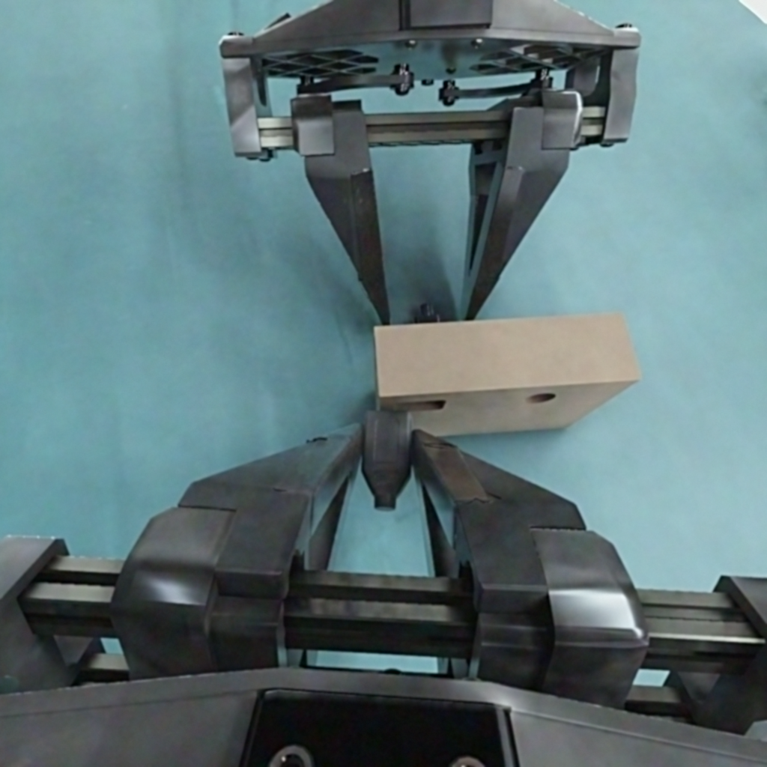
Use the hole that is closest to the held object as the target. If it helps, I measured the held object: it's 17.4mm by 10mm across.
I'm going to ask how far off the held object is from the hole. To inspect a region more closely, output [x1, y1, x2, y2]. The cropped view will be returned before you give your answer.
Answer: [300, 360, 470, 530]
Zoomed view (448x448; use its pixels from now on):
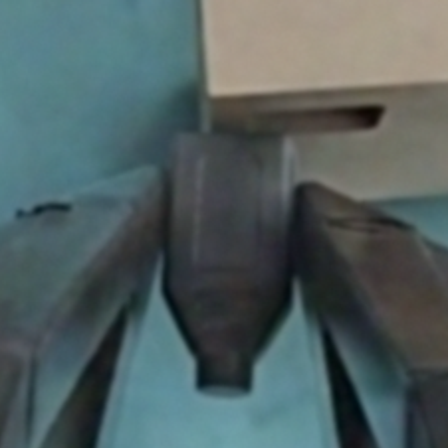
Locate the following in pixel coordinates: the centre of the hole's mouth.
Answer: [313, 121]
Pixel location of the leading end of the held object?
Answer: [235, 143]
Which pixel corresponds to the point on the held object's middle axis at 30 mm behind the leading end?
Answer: [225, 353]
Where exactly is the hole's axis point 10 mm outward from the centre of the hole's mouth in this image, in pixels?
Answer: [321, 190]
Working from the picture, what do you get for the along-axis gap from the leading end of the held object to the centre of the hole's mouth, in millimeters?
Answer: 1.3 mm
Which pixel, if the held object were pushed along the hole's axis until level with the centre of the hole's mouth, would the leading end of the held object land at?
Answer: [234, 134]
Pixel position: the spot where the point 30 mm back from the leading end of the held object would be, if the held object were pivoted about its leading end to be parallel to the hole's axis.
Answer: [252, 358]
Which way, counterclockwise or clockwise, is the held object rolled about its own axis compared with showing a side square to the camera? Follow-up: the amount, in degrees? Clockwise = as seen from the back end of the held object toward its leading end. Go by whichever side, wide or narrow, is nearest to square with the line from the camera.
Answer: counterclockwise, 6°
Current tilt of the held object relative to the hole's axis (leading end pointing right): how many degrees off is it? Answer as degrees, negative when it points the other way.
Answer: 6
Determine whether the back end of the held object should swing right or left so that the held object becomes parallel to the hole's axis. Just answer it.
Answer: right
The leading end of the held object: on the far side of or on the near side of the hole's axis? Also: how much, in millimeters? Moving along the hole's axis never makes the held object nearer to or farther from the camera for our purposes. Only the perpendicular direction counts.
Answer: far side, 2.8 mm
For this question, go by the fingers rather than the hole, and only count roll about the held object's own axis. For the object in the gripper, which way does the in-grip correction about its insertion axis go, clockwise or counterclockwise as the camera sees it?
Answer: clockwise
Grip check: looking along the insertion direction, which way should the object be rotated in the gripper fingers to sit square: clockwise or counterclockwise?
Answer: Clockwise
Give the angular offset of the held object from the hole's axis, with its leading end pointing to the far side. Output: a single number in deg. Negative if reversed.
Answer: 7
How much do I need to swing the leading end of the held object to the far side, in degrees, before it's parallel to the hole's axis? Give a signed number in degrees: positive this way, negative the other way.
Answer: -7
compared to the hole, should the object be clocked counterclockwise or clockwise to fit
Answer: clockwise
